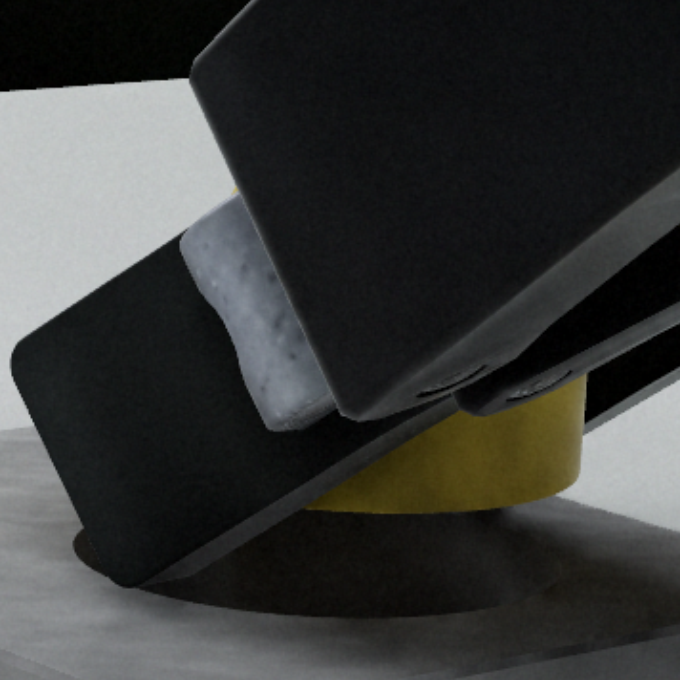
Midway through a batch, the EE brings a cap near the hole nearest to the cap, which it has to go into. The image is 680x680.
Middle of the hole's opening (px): (317, 553)
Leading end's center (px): (343, 460)
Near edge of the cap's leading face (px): (341, 513)
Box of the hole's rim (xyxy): [74, 495, 561, 618]
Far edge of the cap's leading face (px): (345, 412)
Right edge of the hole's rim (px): (561, 566)
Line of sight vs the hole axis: 76 degrees
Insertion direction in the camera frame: [-0.04, 0.98, 0.21]
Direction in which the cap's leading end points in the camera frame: [-0.05, 0.98, 0.20]
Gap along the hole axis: 8.2 mm
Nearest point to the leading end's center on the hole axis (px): (322, 456)
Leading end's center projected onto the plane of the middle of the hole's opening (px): (338, 557)
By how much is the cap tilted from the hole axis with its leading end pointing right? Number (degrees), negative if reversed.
0
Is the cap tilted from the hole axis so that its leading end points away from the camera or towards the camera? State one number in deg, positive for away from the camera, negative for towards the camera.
-1
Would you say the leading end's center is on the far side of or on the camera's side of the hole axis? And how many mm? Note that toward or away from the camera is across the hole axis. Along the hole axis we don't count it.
Camera's side, 1.0 mm
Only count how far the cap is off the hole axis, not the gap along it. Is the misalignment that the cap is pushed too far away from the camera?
No
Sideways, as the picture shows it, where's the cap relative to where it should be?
Too far right
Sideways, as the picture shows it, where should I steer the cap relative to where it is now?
Further left
